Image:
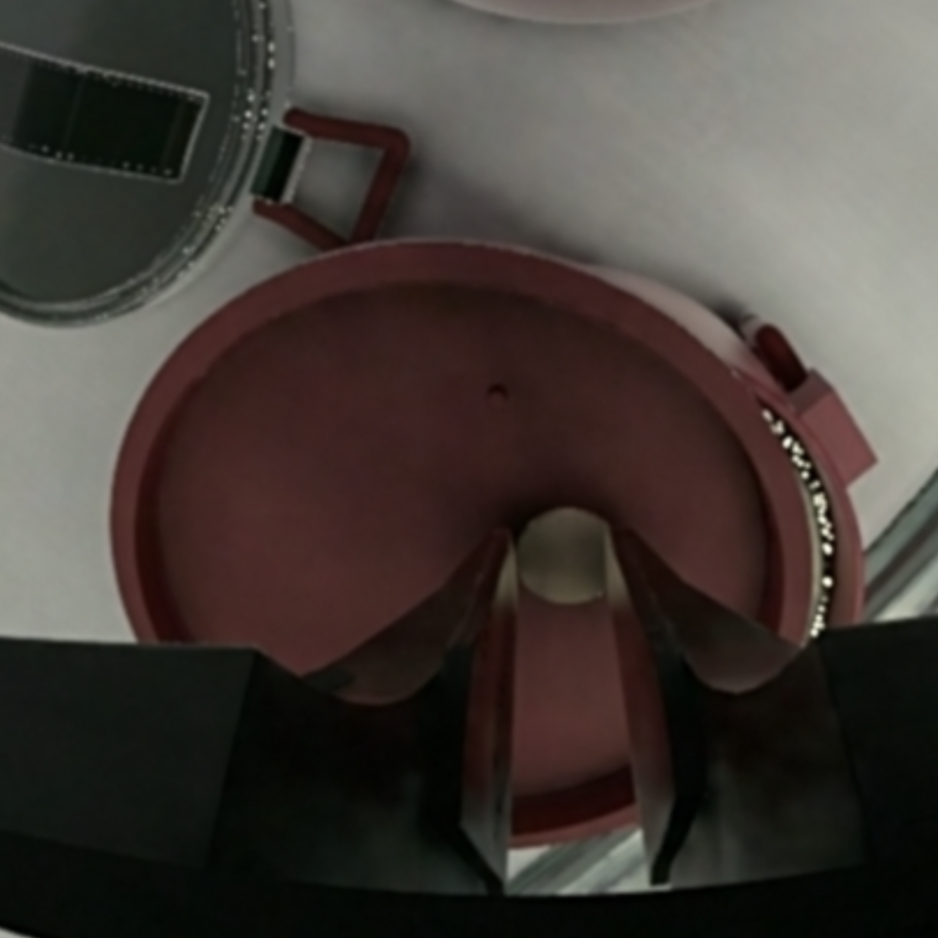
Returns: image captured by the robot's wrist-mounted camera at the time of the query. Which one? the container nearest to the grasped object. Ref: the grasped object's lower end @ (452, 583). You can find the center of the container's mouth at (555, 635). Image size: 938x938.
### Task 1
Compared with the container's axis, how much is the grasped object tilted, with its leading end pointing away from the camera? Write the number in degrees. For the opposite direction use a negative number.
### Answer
0
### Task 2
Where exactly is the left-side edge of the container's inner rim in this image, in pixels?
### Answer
(258, 587)
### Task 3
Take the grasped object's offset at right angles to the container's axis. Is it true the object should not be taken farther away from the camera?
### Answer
No
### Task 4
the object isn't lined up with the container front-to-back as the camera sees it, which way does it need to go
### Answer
back, away from the camera
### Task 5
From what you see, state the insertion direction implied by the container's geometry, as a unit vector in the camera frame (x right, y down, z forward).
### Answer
[0.03, -0.38, 0.92]
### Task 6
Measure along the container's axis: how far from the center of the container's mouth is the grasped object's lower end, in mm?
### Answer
3.8 mm
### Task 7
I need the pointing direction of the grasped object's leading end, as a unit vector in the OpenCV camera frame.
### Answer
[0.01, -0.39, 0.92]
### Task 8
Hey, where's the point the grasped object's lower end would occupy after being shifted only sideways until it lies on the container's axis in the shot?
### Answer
(555, 645)
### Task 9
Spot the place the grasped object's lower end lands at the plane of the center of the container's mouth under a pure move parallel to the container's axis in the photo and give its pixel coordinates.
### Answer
(454, 574)
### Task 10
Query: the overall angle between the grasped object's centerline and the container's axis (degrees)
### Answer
1°
